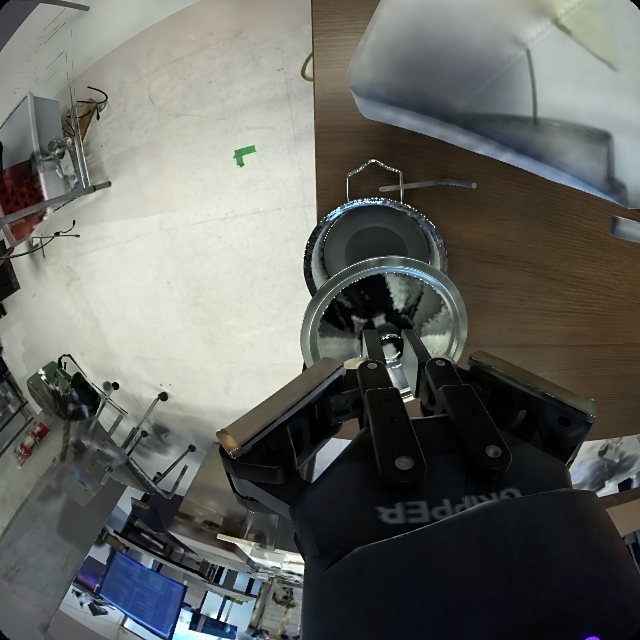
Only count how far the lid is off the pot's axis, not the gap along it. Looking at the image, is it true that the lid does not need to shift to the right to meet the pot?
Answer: Yes
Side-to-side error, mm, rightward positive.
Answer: 8 mm
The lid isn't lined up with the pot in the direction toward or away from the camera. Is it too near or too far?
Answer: Too far
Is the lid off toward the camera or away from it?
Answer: away
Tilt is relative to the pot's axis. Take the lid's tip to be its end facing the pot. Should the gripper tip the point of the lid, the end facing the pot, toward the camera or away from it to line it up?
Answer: Toward the camera
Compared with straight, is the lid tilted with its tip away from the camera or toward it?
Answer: It's tilted with its tip away from the camera.
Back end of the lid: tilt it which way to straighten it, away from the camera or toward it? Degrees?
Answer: Away from the camera, 5°
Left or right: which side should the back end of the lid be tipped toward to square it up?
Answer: Left
